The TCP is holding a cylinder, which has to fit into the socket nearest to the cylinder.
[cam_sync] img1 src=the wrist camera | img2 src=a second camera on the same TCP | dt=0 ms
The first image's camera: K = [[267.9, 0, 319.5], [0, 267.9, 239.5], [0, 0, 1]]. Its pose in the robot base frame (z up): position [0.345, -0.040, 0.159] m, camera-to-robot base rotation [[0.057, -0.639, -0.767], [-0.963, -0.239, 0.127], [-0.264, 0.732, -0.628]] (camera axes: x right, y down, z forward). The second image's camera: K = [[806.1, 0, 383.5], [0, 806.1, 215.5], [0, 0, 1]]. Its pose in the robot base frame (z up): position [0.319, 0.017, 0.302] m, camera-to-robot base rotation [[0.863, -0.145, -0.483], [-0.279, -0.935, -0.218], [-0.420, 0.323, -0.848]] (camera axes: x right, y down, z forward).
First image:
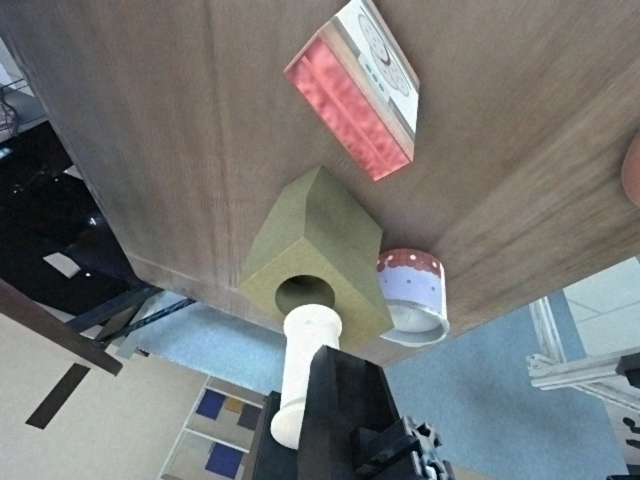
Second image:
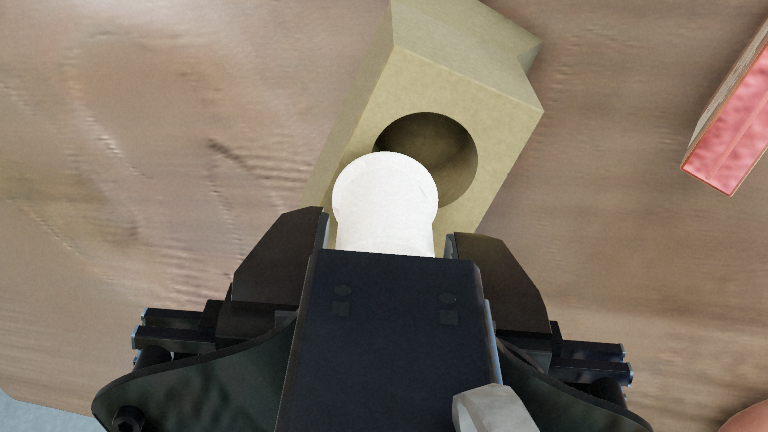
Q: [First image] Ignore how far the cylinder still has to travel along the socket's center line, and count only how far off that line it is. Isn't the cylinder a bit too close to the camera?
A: No
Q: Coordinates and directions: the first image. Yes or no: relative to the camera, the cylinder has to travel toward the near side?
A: Yes
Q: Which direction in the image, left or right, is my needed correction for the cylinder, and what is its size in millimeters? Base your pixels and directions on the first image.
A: Left, 4 mm
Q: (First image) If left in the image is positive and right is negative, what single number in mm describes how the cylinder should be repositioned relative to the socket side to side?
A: +4 mm
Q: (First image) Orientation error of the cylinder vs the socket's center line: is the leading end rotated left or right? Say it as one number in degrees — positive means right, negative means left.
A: 0
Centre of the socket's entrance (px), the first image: (305, 299)
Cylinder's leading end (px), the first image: (312, 325)
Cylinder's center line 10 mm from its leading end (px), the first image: (312, 341)
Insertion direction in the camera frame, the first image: [-0.02, -0.48, 0.88]
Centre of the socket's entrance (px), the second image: (424, 162)
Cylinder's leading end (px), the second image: (385, 199)
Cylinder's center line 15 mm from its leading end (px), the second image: (384, 224)
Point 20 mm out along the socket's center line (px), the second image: (428, 193)
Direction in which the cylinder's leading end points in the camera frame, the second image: [0.00, -0.47, 0.88]
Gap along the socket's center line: 4 mm
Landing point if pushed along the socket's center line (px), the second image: (384, 192)
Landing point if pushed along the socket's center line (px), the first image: (312, 319)
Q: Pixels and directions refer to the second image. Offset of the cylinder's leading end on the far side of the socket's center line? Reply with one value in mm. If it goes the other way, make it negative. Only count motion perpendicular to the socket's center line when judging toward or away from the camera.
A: 9
